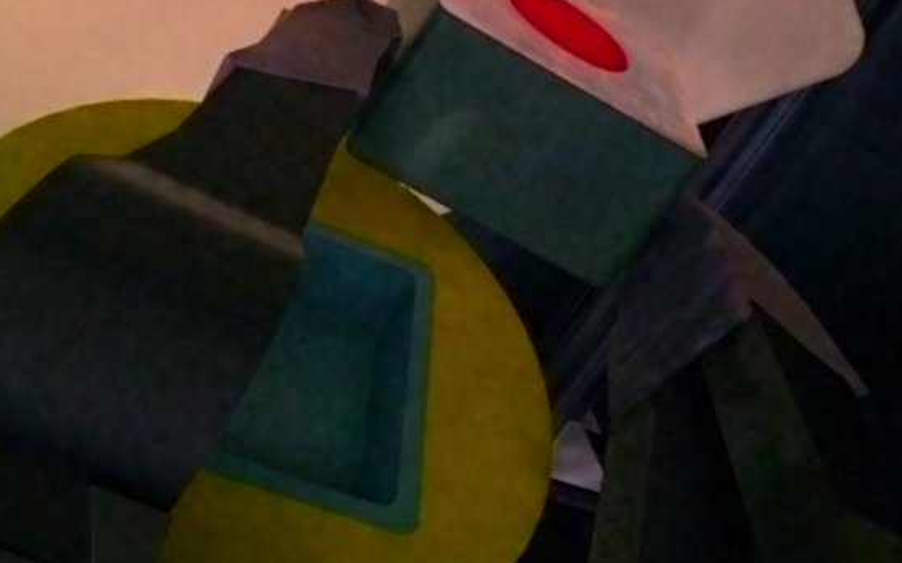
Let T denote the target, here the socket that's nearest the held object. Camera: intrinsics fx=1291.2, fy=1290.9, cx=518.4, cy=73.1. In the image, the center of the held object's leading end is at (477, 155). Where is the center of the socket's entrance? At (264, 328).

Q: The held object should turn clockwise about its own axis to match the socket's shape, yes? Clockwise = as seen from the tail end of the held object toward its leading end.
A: no
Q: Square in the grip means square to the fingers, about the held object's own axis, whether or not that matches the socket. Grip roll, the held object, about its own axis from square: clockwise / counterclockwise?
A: clockwise
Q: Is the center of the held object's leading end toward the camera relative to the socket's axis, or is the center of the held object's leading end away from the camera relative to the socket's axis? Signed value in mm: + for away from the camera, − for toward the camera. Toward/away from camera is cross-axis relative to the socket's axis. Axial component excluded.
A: +23
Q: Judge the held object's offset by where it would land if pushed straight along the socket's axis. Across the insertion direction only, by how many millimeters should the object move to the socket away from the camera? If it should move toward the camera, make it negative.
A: -23 mm
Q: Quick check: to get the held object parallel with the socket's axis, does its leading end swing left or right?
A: right
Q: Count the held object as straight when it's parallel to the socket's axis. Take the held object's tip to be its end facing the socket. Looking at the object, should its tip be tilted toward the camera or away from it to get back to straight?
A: away
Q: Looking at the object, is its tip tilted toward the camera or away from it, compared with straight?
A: toward
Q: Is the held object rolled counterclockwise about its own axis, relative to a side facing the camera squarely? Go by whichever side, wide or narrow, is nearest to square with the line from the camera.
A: yes
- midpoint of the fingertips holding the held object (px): (525, 100)
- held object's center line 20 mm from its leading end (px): (561, 34)
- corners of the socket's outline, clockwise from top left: (149, 169), (416, 273), (395, 510), (63, 400)
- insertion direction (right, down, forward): [-0.48, 0.73, 0.49]
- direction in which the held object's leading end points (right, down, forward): [-0.54, 0.78, 0.32]
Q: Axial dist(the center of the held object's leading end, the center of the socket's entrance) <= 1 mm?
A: no
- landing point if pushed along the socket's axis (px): (401, 269)
